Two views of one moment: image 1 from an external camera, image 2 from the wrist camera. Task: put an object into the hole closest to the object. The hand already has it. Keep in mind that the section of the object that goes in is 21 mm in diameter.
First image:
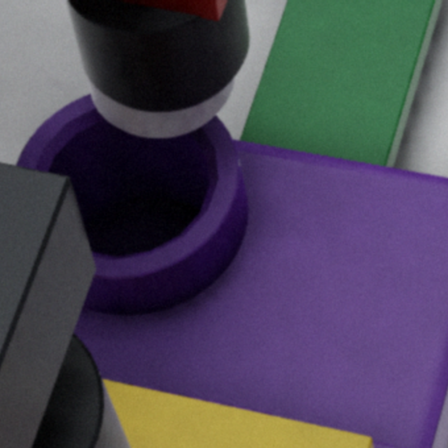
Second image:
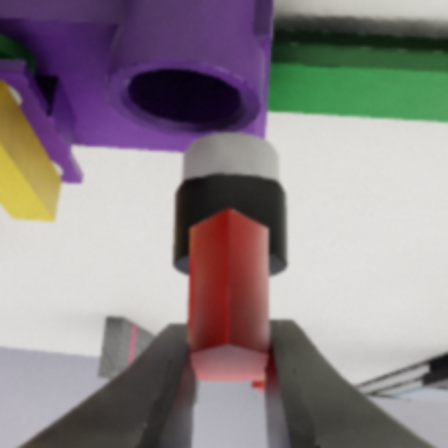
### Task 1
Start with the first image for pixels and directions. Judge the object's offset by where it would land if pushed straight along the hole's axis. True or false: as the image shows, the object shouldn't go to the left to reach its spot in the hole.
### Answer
False
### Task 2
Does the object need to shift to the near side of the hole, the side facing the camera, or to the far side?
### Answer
near
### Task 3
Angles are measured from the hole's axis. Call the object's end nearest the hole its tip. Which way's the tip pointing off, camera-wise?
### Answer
Toward the camera.
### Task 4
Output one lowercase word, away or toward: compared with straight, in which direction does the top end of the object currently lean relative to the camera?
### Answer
away
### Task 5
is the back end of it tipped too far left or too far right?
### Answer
right
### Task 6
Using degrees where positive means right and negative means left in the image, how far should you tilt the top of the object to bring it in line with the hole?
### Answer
-2.7°
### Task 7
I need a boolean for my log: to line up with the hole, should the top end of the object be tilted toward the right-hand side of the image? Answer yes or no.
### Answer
no
